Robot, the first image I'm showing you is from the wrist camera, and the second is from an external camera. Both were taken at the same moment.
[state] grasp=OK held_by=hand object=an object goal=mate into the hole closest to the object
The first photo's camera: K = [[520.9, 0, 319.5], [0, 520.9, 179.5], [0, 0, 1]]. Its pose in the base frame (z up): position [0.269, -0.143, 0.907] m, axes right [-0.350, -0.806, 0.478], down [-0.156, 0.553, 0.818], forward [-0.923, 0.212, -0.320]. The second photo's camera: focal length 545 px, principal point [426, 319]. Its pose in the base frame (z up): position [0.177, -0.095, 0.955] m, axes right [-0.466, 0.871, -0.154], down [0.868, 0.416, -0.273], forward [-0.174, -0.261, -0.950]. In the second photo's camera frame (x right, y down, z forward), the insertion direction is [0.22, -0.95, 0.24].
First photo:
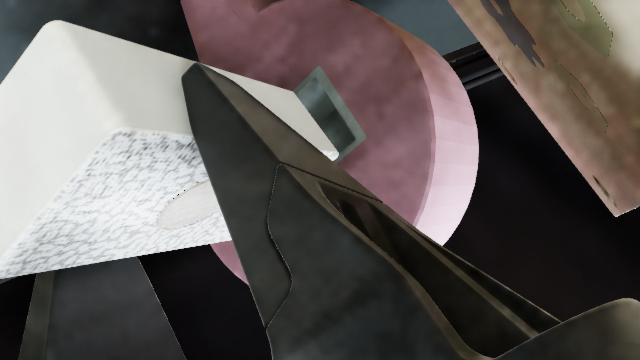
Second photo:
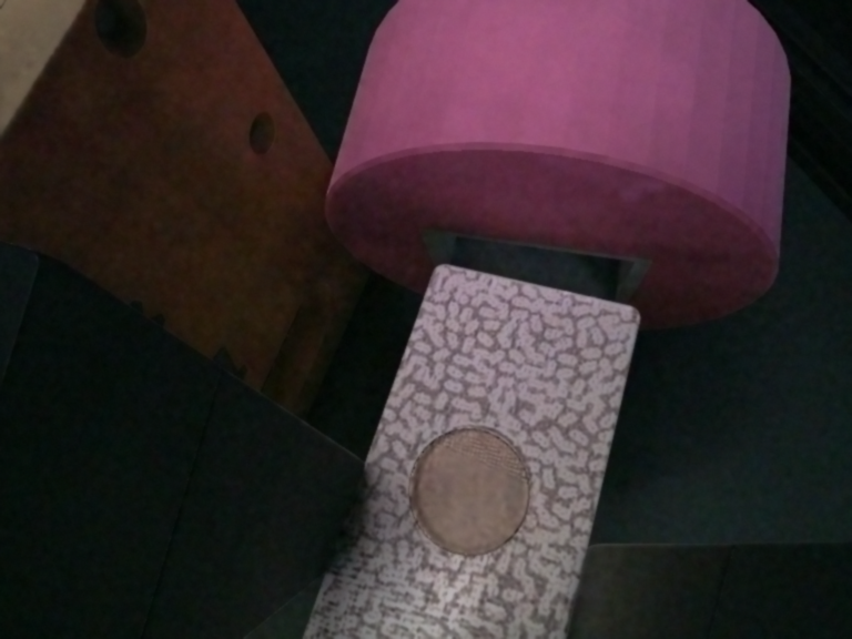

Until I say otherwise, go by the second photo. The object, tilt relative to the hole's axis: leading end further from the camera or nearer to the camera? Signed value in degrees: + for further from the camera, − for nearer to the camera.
4.0
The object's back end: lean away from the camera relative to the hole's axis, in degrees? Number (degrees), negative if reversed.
-4.0
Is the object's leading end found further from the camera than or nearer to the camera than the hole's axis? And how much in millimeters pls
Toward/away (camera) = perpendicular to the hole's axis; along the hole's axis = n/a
Nearer, 4.7 mm
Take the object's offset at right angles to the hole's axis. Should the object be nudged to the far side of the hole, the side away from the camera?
Yes
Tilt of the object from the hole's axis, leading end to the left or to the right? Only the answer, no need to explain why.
Right
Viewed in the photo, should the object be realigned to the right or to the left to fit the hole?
Left
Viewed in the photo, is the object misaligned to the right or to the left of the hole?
Right
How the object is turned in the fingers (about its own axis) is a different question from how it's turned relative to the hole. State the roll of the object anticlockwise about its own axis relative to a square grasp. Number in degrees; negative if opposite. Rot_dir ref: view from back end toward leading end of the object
1.5
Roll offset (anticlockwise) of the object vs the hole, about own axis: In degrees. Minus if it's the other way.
2.7
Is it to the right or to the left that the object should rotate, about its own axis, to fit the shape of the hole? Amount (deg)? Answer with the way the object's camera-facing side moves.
Right, 2.7°
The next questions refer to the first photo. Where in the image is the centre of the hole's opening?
[289, 149]
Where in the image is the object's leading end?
[270, 166]
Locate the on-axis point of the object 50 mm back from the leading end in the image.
[121, 159]
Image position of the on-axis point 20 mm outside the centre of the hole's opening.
[240, 144]
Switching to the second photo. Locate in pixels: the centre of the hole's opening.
[529, 268]
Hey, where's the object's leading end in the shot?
[535, 305]
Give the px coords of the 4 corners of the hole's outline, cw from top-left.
[433, 233], [636, 261], [614, 299], [446, 273]
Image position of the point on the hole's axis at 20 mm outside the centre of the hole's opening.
[512, 363]
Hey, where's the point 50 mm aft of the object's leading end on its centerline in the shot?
[454, 577]
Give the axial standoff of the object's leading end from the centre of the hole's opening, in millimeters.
9.0 mm
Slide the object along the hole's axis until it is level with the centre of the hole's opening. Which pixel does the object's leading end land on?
[543, 261]
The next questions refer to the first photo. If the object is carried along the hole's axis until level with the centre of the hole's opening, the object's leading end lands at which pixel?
[290, 167]
